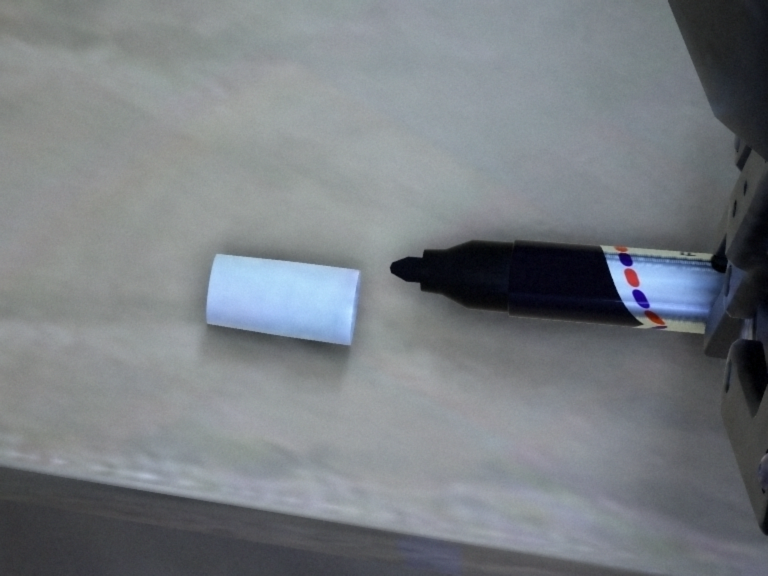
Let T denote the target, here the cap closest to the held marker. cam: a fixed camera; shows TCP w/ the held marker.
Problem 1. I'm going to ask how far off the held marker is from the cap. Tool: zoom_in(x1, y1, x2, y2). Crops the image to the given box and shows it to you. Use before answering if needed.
zoom_in(310, 130, 580, 400)
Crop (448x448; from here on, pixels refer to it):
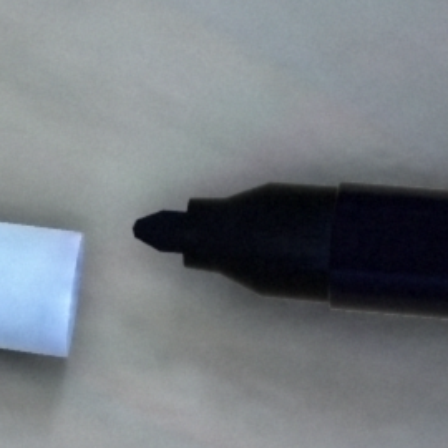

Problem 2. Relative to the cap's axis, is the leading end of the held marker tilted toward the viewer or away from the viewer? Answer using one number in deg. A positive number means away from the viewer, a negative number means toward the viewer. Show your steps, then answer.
If it were straight, the held marker would be seen about 88° from end-on
It's seen about 83° from end-on
Its rear end leans 88 - 83 = 5° toward the viewer, so its leading end points away from the viewer
So: 5

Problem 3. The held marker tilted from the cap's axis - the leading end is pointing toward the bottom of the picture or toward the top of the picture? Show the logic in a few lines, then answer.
Leading end at [132, 228]
30 mm back along its center line: [394, 250]
If it were straight, that would be at [393, 263]
The difference has a component of 12.7 px toward the top of the picture
At about 8.83 px/mm, that's 12.7 / 8.83 = 1.4 mm
Its rear end leans asin(1.4 / 30) = 3° that way, so its leading end points toward the bottom of the picture
So: down

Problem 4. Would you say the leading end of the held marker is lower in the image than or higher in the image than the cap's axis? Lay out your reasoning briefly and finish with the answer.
Leading end at [132, 228], cap at [74, 295]
Gap along the axis ≈ 5.5 mm
Pushed straight in, it lands at [84, 221]
Its miss has a component of 73.6 px toward the top of the picture
Scale that way ≈ 8.76 px/mm
Offset = 73.6 / 8.76 = 8.4 mm
So: higher
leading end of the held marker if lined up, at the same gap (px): [122, 301]
